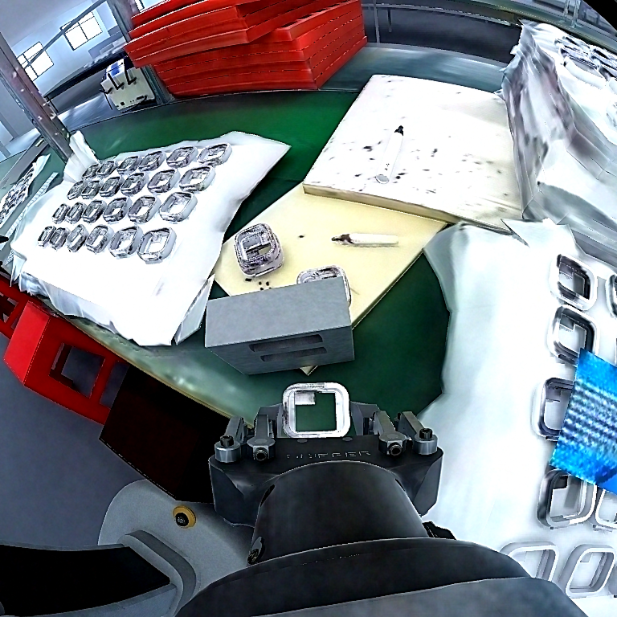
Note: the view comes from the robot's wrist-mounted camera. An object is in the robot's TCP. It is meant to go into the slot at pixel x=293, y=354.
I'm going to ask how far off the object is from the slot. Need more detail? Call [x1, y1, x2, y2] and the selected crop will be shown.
[190, 270, 400, 480]
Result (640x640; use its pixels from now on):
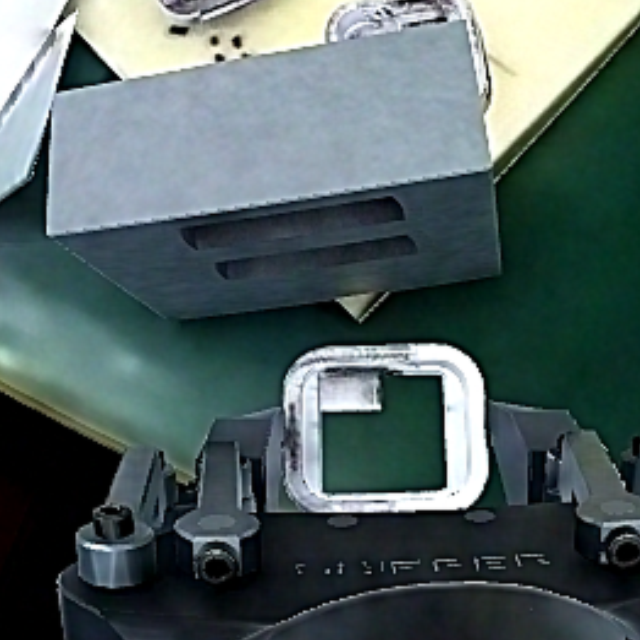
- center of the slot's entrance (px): [314, 258]
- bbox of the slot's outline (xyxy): [208, 233, 419, 280]
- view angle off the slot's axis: 72°
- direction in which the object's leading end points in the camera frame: [-0.02, -0.91, 0.41]
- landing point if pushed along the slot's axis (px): [370, 238]
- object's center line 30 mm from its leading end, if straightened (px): [395, 464]
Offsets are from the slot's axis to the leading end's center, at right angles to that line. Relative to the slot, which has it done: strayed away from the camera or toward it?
toward
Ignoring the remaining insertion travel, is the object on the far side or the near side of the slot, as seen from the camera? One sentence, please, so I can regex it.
It is on the near side.
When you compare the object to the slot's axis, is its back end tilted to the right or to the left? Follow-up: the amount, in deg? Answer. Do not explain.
left, 4°
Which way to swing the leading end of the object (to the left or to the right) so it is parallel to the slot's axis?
left
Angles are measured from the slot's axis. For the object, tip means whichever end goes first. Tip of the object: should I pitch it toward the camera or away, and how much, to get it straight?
Away, 2°
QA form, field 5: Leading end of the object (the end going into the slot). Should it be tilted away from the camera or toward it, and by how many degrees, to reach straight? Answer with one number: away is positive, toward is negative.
2°
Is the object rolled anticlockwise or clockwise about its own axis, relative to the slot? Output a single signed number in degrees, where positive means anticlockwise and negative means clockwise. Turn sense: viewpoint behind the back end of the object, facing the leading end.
-11
